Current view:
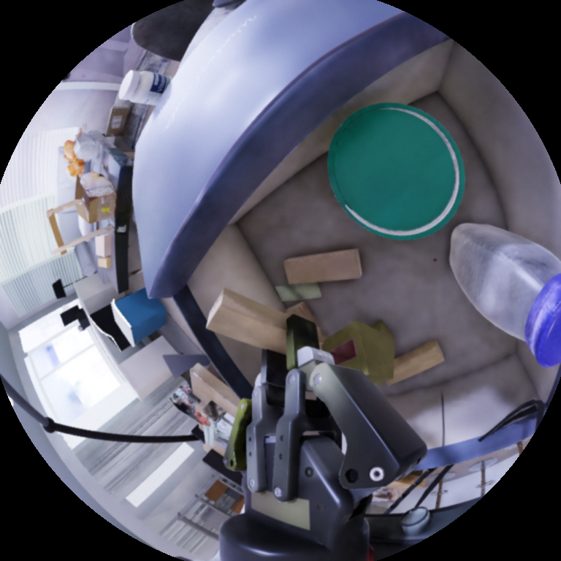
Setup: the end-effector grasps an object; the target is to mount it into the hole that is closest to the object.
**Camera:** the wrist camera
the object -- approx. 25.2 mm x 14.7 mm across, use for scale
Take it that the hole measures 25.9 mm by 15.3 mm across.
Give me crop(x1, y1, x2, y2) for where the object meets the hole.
crop(180, 240, 400, 460)
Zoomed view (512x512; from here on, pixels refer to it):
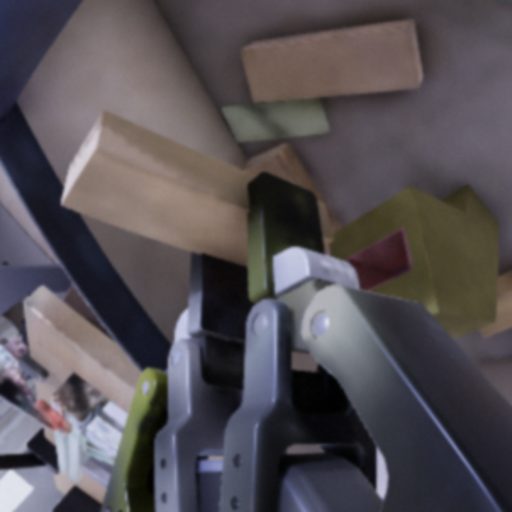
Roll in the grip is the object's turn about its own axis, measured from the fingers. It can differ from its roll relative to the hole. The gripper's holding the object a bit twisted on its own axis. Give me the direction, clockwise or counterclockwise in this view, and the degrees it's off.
Counterclockwise, 6°
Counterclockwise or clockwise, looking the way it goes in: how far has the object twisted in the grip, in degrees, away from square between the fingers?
counterclockwise, 6 degrees
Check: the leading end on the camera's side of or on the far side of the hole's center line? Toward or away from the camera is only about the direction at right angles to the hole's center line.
Far side
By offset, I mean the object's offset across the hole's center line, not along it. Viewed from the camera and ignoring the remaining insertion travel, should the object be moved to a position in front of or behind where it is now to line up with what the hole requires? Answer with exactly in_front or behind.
in_front
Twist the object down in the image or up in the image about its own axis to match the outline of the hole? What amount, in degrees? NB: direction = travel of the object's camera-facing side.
Down, 8 deg
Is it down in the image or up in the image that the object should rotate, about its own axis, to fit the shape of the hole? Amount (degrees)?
Down, 8 deg
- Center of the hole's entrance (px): (377, 263)
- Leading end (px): (304, 241)
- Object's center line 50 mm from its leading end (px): (165, 192)
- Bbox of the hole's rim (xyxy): [348, 229, 410, 295]
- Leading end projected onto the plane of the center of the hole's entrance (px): (367, 262)
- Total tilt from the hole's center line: 1 deg
